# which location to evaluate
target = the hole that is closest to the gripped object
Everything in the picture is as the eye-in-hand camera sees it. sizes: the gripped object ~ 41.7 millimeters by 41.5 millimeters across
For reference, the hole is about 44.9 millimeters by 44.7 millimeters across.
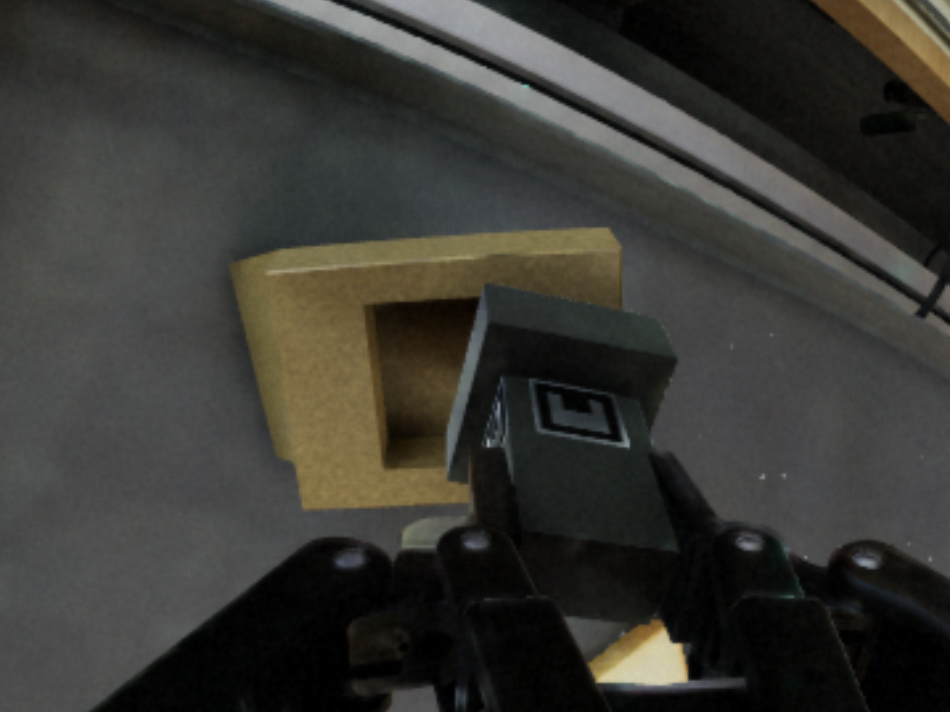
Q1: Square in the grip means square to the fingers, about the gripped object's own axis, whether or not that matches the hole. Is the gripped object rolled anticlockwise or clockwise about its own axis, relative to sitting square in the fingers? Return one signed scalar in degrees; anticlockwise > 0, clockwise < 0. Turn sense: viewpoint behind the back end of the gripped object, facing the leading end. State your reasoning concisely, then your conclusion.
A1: Across its leading end, its midline runs from (464, 361) to (633, 392)
Square in the fingers, that would run from (462, 374) to (636, 380)
So it's rolled about 10° clockwise
Final answer: -10

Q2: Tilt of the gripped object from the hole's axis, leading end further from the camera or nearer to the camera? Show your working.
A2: If it were straight, the gripped object would be seen about 24° from end-on
It's seen about 32° from end-on
Its back end leans 32 - 24 = 8° further from the camera, so its leading end points nearer to the camera
Final answer: nearer

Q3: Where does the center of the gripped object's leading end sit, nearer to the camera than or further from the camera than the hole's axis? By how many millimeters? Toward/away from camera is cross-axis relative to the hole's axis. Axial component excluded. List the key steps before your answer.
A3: Leading end at (550, 377), hole at (464, 385)
Gap along the axis ≈ 6.6 mm
Pushed straight in, it lands at (548, 366)
Its miss has a component of 10.0 px nearer to the camera
Scale that way ≈ 3.8 px/mm
Offset = 10.0 / 3.8 = 2.6 mm
Final answer: nearer, 2.6 mm

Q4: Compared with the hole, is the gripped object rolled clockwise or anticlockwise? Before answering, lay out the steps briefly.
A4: Across its leading end, its midline runs from (464, 361) to (633, 392)
Matched to the hole, that would run from (462, 382) to (637, 371)
So it's rolled about 16° clockwise
Final answer: clockwise
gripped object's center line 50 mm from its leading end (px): (577, 517)
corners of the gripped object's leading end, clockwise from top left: (484, 281), (660, 317), (606, 460), (445, 434)
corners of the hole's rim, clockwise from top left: (363, 304), (553, 292), (557, 461), (382, 470)
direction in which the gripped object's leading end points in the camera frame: [0.02, -0.56, 0.83]
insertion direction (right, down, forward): [0.04, -0.43, 0.90]
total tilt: 8 degrees
